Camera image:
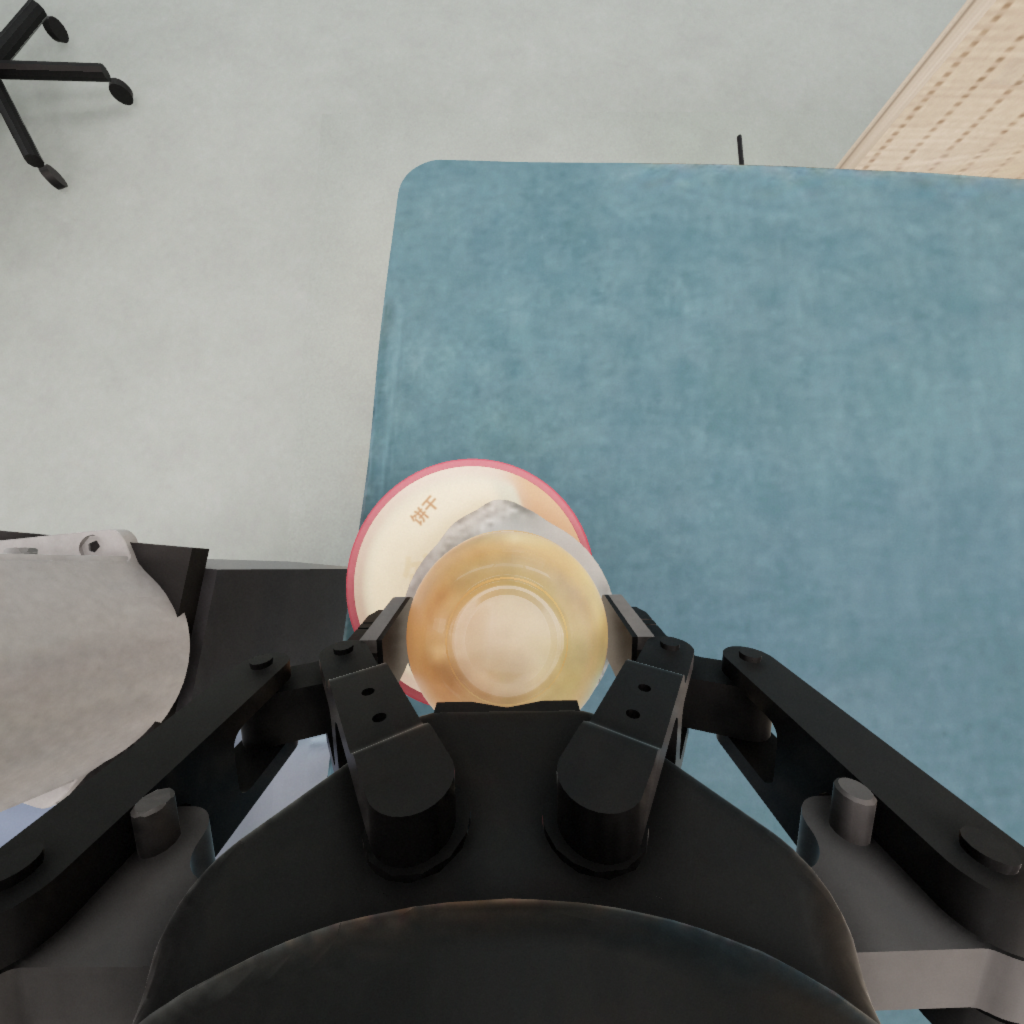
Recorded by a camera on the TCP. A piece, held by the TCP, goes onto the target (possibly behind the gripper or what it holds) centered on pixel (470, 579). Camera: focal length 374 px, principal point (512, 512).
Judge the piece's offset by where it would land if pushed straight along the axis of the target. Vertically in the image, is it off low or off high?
Low
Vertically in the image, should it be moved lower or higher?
Higher
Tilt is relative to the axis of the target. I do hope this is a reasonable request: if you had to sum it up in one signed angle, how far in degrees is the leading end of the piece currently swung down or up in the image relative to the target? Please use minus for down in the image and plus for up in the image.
-2°
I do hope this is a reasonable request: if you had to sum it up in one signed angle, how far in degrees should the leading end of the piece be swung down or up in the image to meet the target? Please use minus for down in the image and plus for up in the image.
+2°
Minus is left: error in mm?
18 mm
